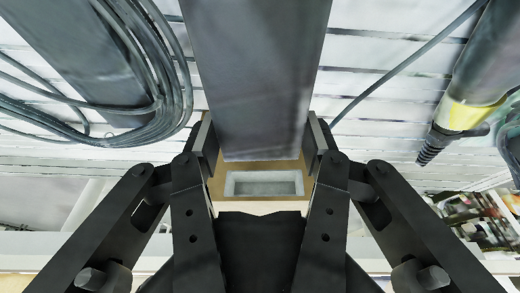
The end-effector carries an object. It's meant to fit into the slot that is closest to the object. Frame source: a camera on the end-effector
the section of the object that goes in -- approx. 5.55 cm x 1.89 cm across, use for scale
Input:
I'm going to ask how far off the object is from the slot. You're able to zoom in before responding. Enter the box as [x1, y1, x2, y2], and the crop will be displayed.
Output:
[140, 0, 400, 260]
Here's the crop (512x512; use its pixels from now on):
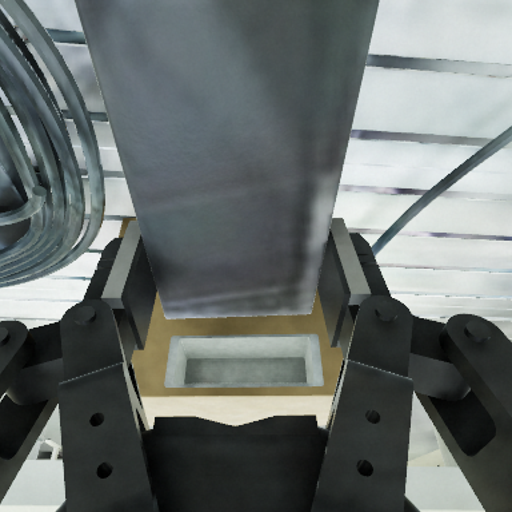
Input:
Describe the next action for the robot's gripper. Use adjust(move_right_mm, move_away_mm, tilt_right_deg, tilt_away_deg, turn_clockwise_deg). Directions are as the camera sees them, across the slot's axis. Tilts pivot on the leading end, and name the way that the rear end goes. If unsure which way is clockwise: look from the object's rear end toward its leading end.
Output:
adjust(0.1, -14.8, 0, -6, 1)
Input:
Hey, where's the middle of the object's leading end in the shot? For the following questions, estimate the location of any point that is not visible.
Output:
(238, 297)
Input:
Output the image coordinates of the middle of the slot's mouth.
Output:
(243, 359)
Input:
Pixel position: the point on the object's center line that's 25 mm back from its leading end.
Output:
(234, 251)
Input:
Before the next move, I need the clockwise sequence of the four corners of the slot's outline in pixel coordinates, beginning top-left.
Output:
(178, 338), (309, 336), (315, 383), (173, 384)
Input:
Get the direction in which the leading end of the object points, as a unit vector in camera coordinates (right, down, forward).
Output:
[0.06, 0.65, 0.76]
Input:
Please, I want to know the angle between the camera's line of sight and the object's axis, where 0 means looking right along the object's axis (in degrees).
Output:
39
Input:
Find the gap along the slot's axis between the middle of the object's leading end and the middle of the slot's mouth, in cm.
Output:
2.5
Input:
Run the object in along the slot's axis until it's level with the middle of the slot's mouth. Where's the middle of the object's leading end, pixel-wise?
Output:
(240, 328)
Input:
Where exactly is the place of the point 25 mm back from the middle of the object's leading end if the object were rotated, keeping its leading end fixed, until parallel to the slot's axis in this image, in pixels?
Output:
(234, 256)
